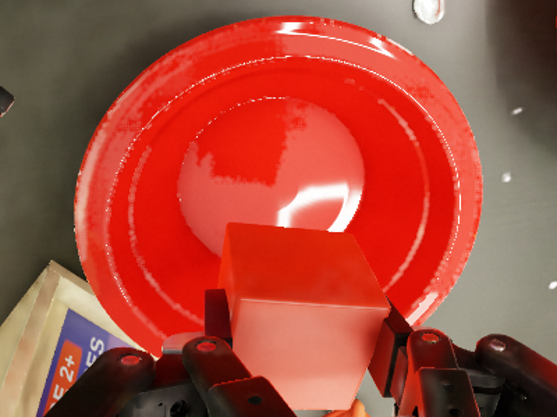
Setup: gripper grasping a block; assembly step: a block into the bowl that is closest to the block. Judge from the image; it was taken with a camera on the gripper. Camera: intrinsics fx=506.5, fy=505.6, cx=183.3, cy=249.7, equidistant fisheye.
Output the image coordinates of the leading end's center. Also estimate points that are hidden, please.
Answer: [280, 278]
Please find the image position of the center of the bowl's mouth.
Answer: [290, 241]
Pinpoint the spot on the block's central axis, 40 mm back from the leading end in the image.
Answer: [298, 350]
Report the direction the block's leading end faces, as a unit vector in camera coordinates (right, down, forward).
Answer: [0.01, -0.51, 0.86]
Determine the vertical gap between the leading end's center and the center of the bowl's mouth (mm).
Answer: 20.3 mm
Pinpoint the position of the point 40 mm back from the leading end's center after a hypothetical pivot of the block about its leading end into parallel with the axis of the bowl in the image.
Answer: [298, 353]
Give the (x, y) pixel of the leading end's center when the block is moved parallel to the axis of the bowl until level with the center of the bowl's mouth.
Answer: [272, 250]
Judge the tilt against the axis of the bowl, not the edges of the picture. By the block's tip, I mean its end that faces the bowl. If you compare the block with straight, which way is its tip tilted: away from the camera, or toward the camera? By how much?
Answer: Away from the camera, 2 degrees
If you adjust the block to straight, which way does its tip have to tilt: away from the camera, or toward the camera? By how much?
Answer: Toward the camera, 2 degrees
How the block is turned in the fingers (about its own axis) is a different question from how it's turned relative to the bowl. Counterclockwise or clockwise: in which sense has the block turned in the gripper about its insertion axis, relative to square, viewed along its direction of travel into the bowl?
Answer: Clockwise
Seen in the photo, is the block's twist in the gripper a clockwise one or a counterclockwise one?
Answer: It's a clockwise twist.
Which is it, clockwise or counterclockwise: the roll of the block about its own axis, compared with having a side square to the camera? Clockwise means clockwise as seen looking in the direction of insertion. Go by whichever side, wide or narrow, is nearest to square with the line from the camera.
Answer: Clockwise
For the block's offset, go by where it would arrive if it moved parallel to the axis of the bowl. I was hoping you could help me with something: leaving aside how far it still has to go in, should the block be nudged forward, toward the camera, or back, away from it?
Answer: forward
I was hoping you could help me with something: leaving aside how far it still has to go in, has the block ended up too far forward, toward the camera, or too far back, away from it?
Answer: back
